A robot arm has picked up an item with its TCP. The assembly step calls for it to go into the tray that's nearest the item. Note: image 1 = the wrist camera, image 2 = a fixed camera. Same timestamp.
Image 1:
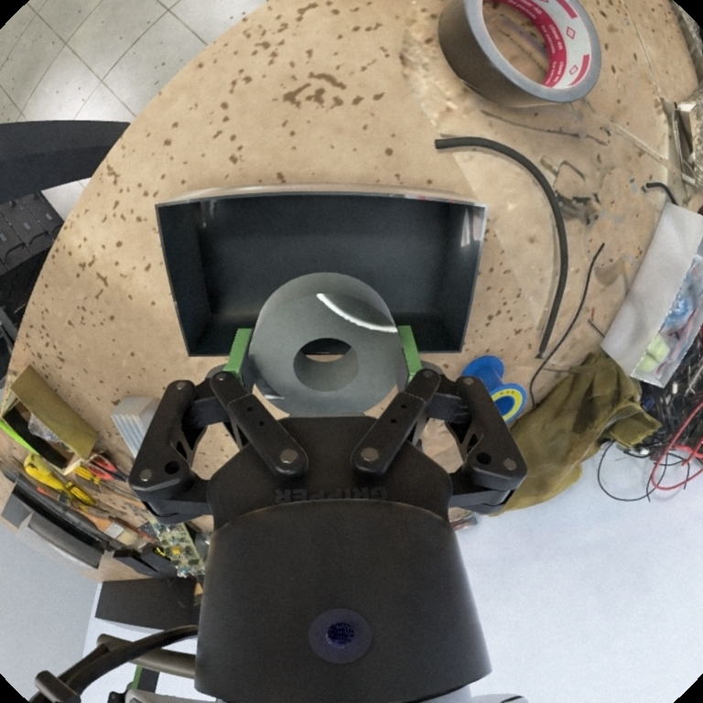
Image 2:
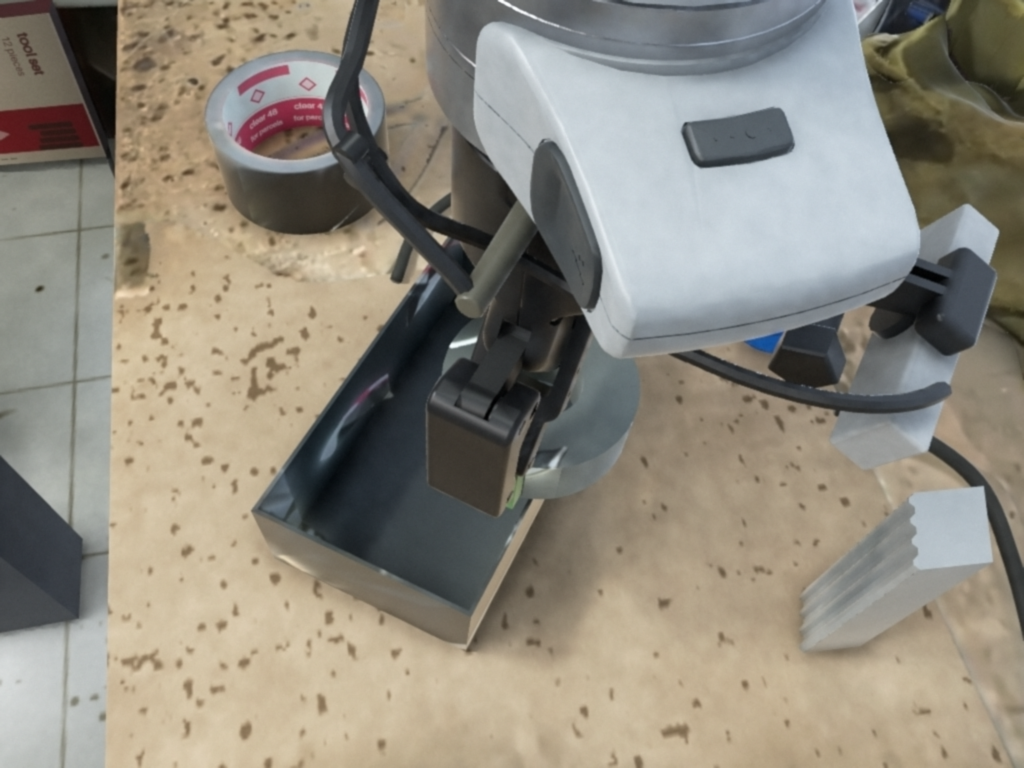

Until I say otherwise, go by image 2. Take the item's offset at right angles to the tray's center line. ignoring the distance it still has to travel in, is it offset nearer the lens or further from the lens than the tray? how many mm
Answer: nearer the lens, 11.6 mm

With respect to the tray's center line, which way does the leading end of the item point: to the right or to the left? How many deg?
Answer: 0.1° left

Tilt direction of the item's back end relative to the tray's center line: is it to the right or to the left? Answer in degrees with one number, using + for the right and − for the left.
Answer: 0.1
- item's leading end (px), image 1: [325, 337]
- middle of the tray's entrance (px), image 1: [323, 280]
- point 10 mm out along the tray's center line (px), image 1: [323, 287]
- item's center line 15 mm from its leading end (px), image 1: [325, 352]
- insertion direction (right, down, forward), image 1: [-0.09, -0.55, 0.83]
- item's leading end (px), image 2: [535, 413]
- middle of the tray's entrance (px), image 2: [466, 389]
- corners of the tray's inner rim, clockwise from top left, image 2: [464, 217], [639, 290], [468, 616], [257, 508]
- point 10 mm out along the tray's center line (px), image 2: [466, 377]
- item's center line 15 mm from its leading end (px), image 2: [538, 395]
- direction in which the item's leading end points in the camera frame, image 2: [-0.06, 0.53, 0.85]
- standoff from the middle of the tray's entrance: 5.2 mm
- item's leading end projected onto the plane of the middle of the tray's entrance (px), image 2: [534, 419]
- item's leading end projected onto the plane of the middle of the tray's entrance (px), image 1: [324, 333]
